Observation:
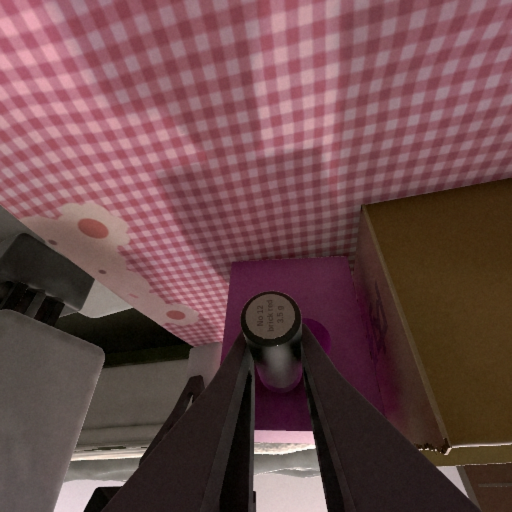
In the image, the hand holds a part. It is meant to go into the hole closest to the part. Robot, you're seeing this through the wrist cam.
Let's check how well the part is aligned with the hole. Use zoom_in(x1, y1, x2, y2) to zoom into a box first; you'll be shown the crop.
zoom_in(170, 280, 400, 510)
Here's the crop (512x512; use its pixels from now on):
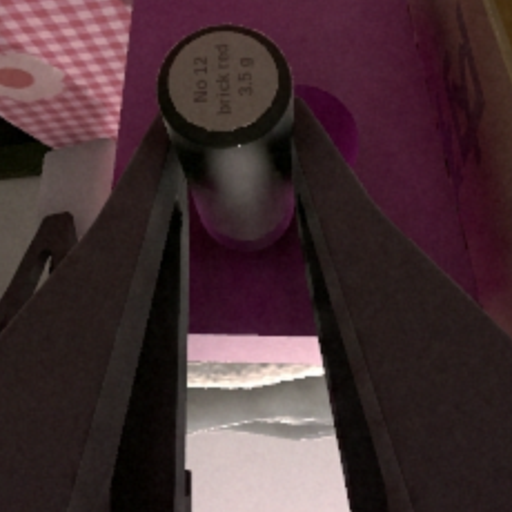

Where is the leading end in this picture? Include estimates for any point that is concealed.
x=245, y=198

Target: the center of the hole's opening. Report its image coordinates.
x=302, y=135

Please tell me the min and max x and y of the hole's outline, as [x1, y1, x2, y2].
[246, 84, 358, 192]

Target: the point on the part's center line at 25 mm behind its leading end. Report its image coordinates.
x=236, y=152

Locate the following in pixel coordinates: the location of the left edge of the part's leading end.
x=197, y=197

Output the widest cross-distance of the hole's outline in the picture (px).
114 px

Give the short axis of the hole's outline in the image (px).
105 px

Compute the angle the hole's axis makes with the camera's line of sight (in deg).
23°

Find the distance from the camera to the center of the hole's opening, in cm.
14.9 cm

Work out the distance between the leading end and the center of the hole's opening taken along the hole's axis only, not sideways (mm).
1.9 mm

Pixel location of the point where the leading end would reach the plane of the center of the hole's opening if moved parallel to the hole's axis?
x=245, y=201

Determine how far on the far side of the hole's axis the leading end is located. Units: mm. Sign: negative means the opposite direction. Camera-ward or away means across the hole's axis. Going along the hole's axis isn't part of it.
-15.4

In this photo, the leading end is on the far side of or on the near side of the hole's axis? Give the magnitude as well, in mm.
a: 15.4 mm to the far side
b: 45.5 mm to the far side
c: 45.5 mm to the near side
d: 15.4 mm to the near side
d

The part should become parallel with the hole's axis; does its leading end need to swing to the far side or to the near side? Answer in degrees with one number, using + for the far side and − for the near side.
1

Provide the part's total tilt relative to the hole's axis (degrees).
2°
